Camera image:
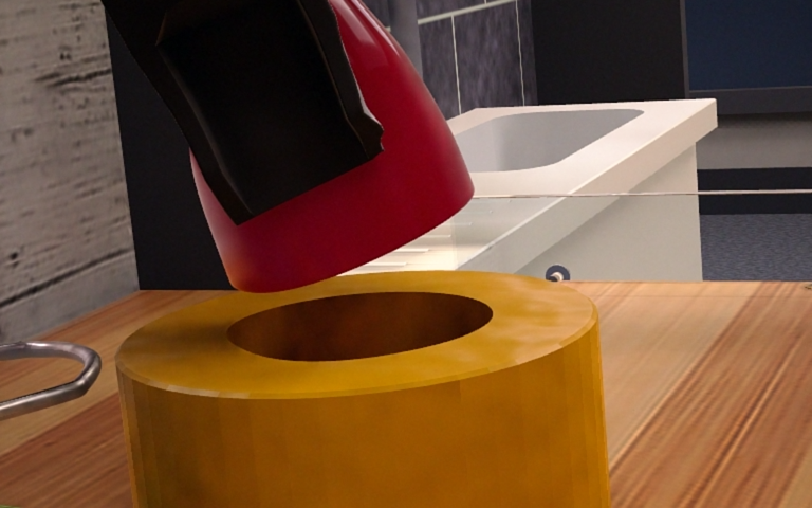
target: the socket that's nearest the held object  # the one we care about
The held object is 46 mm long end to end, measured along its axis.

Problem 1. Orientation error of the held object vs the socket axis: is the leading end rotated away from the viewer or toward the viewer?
Away
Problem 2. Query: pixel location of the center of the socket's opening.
(356, 323)
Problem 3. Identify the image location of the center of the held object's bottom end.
(350, 239)
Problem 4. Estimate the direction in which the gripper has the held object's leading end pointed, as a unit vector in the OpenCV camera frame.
[0.37, 0.90, 0.23]
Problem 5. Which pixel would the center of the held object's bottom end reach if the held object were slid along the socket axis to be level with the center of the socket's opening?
(358, 323)
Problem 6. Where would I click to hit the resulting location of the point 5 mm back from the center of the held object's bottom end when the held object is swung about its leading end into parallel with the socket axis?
(347, 207)
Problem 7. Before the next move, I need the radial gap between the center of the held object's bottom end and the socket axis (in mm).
0.4
